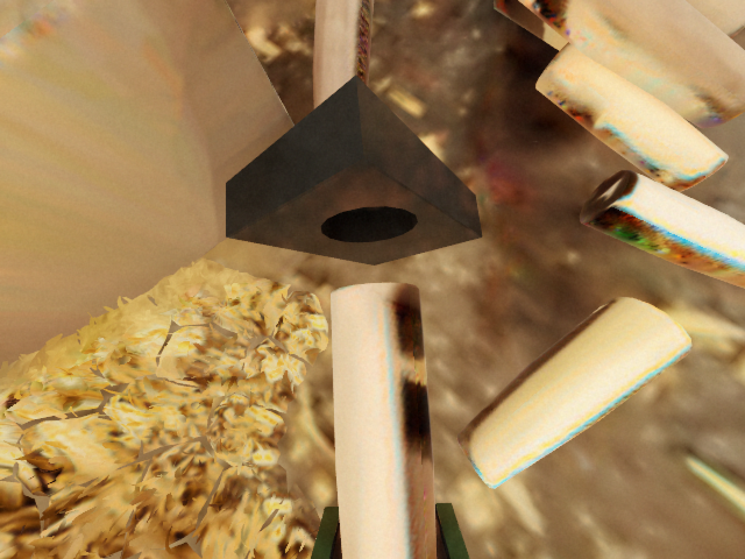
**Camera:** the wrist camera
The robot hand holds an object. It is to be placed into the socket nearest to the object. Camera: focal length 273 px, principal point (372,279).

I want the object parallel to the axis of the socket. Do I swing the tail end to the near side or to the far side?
Far side
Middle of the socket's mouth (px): (369,227)
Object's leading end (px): (374,290)
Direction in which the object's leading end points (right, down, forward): [-0.06, -0.98, 0.19]
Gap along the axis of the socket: 32 mm
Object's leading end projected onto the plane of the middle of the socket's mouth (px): (368,228)
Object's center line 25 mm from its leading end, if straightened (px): (379,342)
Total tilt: 2.5°
